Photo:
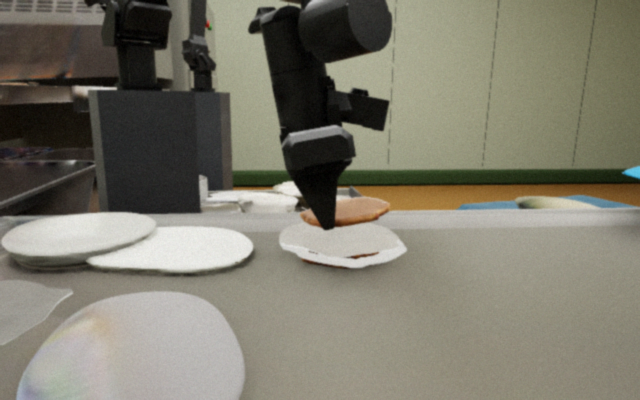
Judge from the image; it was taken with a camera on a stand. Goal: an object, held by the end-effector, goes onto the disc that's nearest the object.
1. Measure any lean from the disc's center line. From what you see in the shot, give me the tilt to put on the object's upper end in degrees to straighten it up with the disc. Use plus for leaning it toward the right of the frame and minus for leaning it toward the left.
10°
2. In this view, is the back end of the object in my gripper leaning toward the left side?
Yes
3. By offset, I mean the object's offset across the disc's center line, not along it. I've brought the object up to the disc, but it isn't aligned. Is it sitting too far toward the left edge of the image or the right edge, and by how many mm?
The right edge, 5.4 mm
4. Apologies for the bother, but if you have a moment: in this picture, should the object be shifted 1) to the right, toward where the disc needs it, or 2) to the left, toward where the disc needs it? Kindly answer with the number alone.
2
